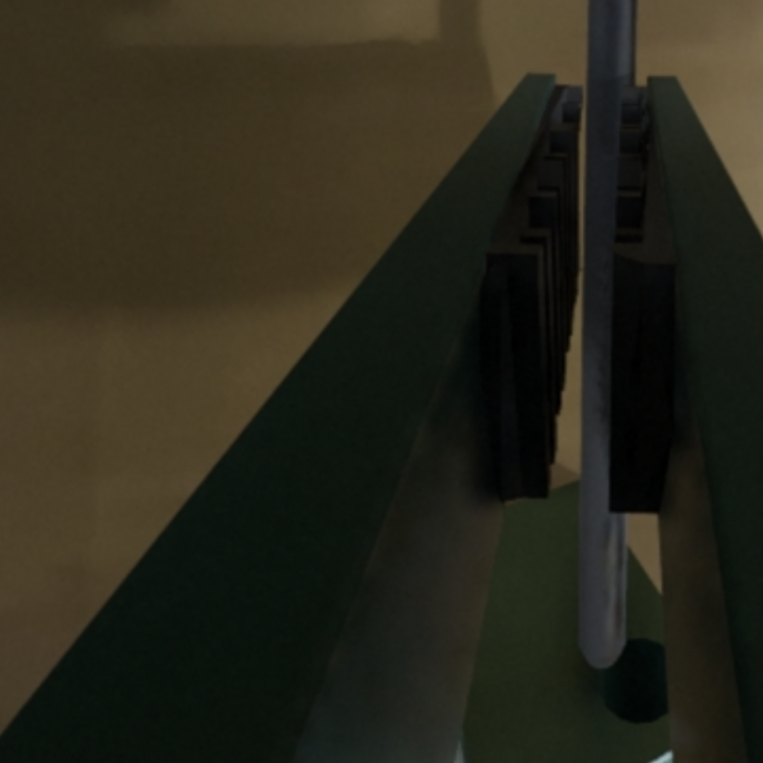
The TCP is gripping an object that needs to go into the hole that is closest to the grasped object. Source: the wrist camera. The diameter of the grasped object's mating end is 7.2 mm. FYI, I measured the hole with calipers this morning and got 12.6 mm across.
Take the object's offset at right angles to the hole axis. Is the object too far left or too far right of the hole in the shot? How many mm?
Left, 6 mm
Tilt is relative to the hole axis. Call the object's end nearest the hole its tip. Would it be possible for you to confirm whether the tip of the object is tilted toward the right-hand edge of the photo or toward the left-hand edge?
It is tilted toward the left-hand edge.
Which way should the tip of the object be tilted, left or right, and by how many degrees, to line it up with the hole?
Right, 3 degrees
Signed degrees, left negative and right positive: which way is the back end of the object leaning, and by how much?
+3°
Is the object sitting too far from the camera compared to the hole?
Yes
